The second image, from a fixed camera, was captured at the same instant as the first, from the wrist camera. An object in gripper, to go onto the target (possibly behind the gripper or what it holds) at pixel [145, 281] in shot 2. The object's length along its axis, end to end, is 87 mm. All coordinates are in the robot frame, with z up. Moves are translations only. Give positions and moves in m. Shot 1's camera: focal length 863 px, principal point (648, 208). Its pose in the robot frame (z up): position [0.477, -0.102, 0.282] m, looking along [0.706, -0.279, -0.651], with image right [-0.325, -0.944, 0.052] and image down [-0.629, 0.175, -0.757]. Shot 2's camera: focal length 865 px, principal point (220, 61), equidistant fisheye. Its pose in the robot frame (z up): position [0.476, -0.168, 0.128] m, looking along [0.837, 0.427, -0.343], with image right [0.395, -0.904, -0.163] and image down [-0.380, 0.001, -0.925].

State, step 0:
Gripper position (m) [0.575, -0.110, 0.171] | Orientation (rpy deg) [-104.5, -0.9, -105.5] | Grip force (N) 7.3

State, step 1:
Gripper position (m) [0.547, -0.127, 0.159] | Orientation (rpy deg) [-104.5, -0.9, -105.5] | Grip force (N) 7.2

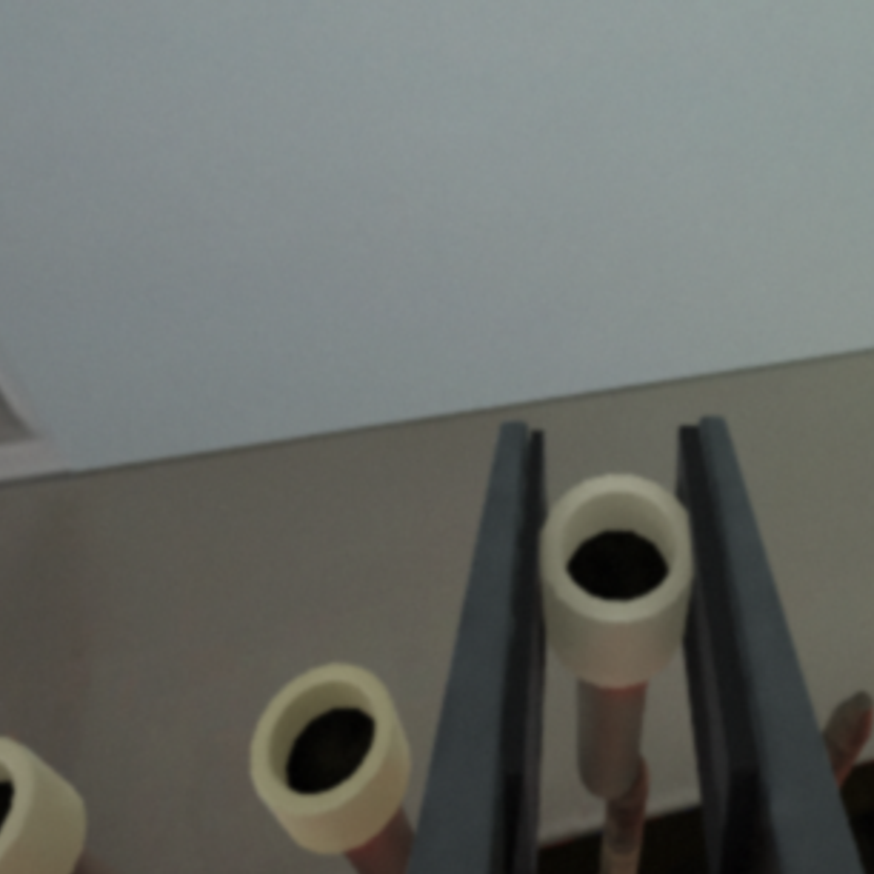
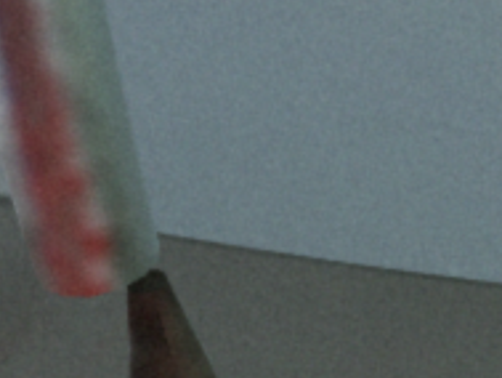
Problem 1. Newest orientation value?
[-104.5, -0.9, -105.5]
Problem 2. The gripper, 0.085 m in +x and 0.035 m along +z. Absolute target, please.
[0.632, -0.127, 0.194]
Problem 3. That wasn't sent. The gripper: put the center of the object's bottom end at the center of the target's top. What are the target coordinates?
[0.547, -0.132, 0.157]
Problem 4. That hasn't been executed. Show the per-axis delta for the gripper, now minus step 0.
[-0.028, -0.017, -0.012]
